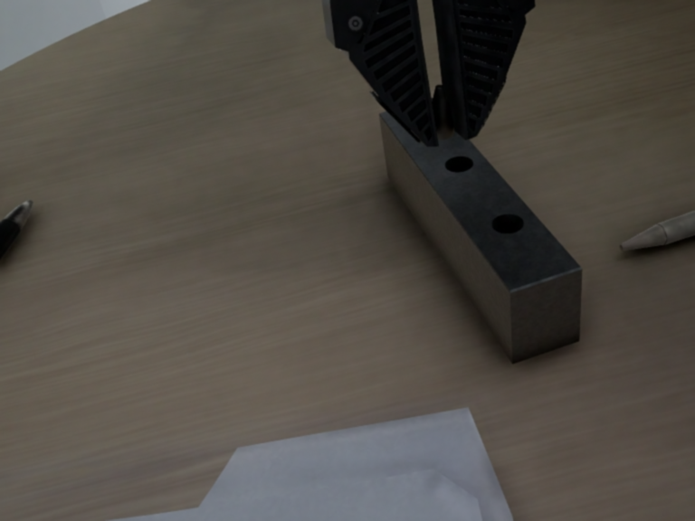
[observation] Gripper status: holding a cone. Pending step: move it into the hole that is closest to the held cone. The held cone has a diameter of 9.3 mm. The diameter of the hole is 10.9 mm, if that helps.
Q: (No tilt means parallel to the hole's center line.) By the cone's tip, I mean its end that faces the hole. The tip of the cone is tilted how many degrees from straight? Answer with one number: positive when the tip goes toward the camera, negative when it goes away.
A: -5°

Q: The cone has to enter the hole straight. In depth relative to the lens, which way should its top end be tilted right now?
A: Away from the lens
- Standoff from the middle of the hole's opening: 15.4 mm

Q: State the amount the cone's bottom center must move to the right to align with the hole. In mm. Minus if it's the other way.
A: 5.5

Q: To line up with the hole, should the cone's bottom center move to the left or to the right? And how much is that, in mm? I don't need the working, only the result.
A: 5.5 mm right
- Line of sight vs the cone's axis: 54°
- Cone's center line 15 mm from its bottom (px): [439, 98]
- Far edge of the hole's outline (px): [458, 156]
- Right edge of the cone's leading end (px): [454, 131]
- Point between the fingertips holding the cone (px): [442, 130]
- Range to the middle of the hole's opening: 32.2 cm
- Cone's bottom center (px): [441, 132]
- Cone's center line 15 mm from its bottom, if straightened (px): [438, 96]
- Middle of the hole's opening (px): [459, 164]
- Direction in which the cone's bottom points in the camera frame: [0.12, 0.71, 0.69]
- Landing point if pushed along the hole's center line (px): [444, 167]
